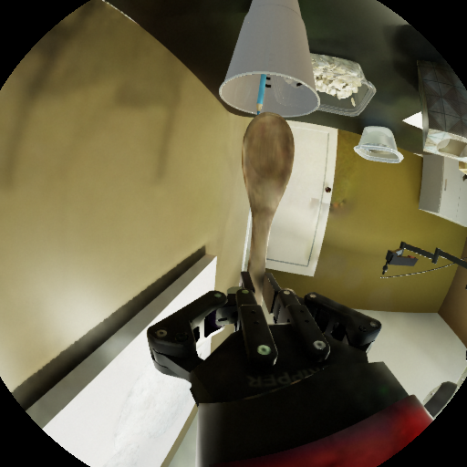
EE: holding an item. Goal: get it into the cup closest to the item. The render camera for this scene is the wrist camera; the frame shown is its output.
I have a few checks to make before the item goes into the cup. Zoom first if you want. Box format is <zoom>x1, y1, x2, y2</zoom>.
<zoom>150, 0, 410, 260</zoom>
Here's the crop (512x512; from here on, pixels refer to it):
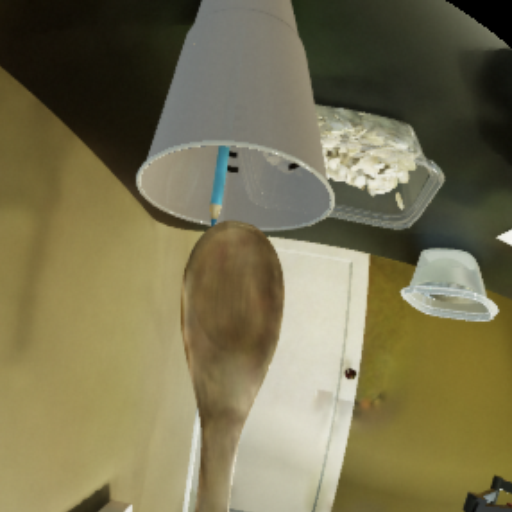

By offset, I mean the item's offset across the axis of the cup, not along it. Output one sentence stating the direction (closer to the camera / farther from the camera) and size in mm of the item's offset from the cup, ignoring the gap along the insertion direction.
The item is 13 mm closer to the camera.

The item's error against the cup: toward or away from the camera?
Toward

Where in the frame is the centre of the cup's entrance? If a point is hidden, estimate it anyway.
(235, 195)

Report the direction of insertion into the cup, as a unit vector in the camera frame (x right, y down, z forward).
[0.11, -0.96, -0.27]

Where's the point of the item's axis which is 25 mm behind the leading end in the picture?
(237, 271)

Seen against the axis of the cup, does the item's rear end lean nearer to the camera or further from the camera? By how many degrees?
nearer, 7°

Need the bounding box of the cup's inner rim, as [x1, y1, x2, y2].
[140, 146, 330, 229]

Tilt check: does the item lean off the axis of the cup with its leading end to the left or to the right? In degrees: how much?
left, 2°

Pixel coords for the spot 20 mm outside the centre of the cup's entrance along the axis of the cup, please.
(231, 230)

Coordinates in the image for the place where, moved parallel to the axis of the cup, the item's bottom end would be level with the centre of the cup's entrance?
(243, 185)

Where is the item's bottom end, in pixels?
(240, 223)

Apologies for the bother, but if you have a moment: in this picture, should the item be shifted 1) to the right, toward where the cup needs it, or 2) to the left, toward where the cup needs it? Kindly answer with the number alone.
2

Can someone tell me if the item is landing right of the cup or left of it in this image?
It's landing right of it.

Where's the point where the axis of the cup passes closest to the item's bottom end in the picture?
(231, 232)

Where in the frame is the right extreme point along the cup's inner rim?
(328, 211)

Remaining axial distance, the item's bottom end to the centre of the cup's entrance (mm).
21 mm

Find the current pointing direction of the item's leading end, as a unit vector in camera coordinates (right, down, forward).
[0.09, -0.99, -0.14]
